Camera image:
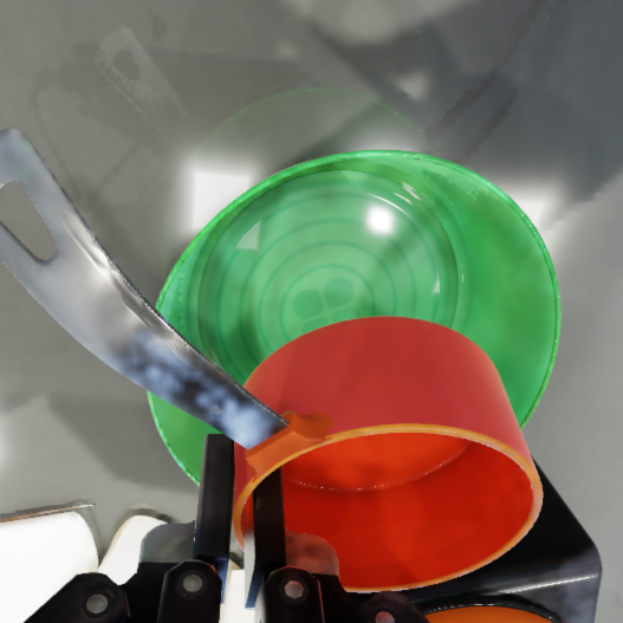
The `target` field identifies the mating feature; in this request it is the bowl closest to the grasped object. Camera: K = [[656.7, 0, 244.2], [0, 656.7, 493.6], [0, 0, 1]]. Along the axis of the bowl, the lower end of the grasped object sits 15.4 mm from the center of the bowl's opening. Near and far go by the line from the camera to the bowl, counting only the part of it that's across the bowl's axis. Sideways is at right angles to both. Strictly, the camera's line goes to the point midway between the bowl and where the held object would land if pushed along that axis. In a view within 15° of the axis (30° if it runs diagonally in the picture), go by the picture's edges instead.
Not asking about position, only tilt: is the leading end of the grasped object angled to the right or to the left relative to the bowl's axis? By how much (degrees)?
8.4° right
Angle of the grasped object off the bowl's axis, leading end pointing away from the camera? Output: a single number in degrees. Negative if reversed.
-15.3
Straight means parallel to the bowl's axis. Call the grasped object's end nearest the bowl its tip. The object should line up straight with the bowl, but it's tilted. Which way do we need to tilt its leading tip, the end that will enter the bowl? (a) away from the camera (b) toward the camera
a
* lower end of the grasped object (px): (358, 409)
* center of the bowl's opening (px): (350, 378)
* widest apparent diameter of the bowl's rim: 419 px
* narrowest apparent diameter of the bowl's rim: 353 px
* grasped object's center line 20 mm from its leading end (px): (367, 469)
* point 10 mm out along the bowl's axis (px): (357, 395)
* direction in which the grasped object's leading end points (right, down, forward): [-0.02, -0.83, 0.55]
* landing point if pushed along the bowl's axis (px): (348, 381)
